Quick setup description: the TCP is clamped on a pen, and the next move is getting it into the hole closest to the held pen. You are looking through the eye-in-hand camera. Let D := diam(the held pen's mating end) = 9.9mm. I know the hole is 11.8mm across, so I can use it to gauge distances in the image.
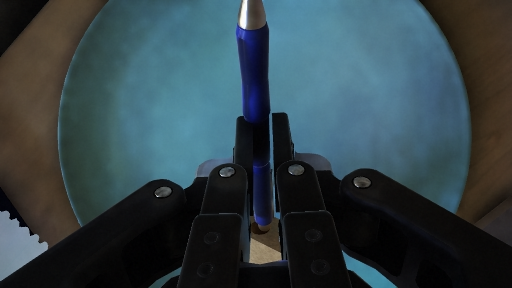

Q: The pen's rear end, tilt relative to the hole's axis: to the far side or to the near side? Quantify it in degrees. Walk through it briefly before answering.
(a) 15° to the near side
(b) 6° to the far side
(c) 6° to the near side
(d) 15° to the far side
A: If it were straight, the pen would be seen about 46° from end-on
It's seen about 31° from end-on
Its rear end leans 46 - 31 = 15° to the near side, so its leading end points to the far side
Final answer: a

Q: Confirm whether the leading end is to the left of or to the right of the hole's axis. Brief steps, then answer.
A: Leading end at (264, 226), hole at (260, 227)
Gap along the axis ≈ 2.0 mm
Pushed straight in, it lands at (264, 229)
Its miss has a component of 4.4 px right
Scale that way ≈ 1.76 px/mm
Offset = 4.4 / 1.76 = 2.5 mm
Final answer: Right

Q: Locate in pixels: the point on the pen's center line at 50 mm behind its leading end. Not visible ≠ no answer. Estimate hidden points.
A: (261, 171)

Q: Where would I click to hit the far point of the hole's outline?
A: (259, 220)

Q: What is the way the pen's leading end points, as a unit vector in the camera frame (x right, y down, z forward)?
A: [0.05, 0.68, 0.73]

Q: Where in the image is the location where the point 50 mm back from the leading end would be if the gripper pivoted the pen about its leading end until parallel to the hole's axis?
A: (260, 152)

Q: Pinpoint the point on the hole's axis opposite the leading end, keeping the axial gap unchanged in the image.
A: (260, 224)
